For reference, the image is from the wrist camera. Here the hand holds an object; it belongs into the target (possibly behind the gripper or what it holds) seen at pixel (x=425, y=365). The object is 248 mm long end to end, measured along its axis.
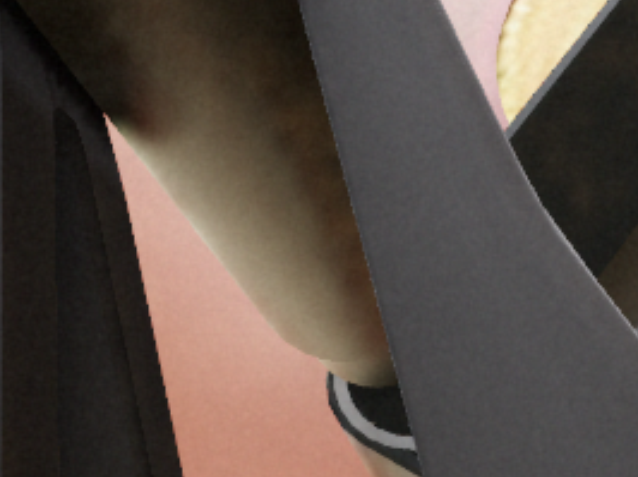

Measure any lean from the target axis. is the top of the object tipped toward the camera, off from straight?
yes
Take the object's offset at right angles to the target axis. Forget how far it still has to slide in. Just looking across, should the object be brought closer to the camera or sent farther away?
closer
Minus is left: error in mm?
-1.9 mm
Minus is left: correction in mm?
1.9 mm
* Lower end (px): (378, 314)
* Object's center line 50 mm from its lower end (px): (276, 136)
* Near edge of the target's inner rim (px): (452, 426)
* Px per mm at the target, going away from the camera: 9.3
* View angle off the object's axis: 16 deg
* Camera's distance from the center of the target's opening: 20.1 cm
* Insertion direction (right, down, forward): [0.28, 0.62, 0.73]
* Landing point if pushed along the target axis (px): (391, 341)
